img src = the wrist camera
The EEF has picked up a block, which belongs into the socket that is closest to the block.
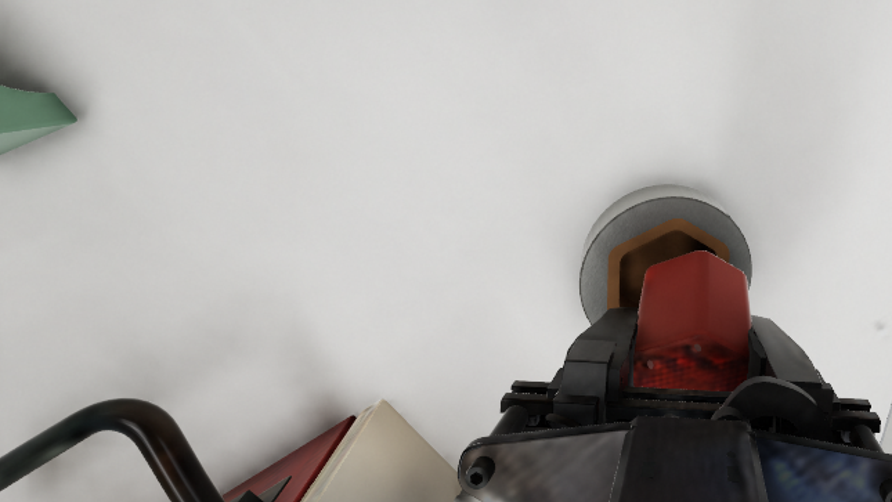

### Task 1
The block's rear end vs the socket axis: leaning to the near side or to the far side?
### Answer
Far side
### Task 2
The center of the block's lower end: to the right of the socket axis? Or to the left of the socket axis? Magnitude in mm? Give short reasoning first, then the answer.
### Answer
Leading end at (695, 290), socket at (669, 280)
Gap along the axis ≈ 8.9 mm
Pushed straight in, it lands at (690, 279)
Its miss has a component of 20.5 px right
Scale that way ≈ 2.42 px/mm
Offset = 20.5 / 2.42 = 8.5 mm
Final answer: Right, 8.5 mm
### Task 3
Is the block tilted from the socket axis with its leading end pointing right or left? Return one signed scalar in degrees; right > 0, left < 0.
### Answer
17
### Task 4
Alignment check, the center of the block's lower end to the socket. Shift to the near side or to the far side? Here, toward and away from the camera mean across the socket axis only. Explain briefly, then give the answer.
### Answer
Leading end at (695, 290), socket at (669, 280)
Gap along the axis ≈ 8.9 mm
Pushed straight in, it lands at (690, 279)
Its miss has a component of 6.9 px to the far side
Scale that way ≈ 2.15 px/mm
Offset = 6.9 / 2.15 = 3.2 mm
Final answer: Near side
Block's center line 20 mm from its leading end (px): (693, 330)
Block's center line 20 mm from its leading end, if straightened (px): (706, 318)
